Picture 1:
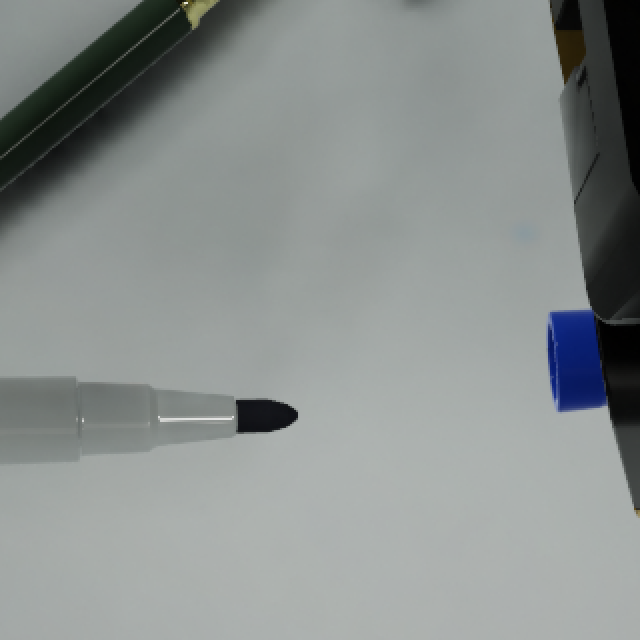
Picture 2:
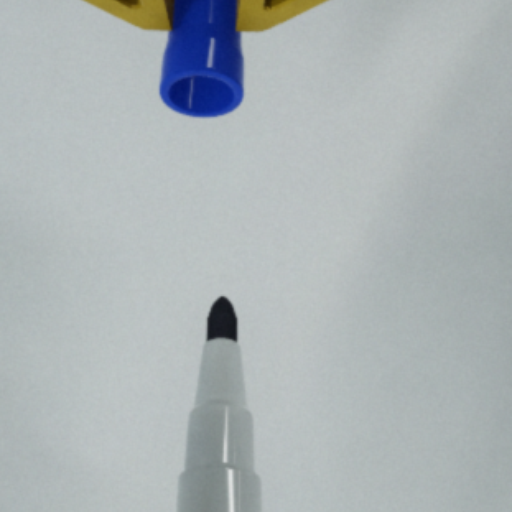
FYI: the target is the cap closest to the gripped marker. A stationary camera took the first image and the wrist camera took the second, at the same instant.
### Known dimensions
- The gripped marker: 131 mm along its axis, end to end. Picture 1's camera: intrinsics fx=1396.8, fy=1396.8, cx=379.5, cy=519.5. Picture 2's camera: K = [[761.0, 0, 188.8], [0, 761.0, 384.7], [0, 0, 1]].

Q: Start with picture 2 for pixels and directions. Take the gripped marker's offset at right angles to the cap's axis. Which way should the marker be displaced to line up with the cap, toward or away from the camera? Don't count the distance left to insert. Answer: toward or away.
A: away
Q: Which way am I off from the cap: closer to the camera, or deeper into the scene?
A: Closer to the camera.
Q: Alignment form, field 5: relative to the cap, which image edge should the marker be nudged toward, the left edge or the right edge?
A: Left edge
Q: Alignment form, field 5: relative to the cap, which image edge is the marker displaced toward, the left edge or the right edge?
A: Right edge
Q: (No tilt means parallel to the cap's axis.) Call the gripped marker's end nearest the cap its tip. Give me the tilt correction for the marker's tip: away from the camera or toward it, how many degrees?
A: Toward the camera, 16°
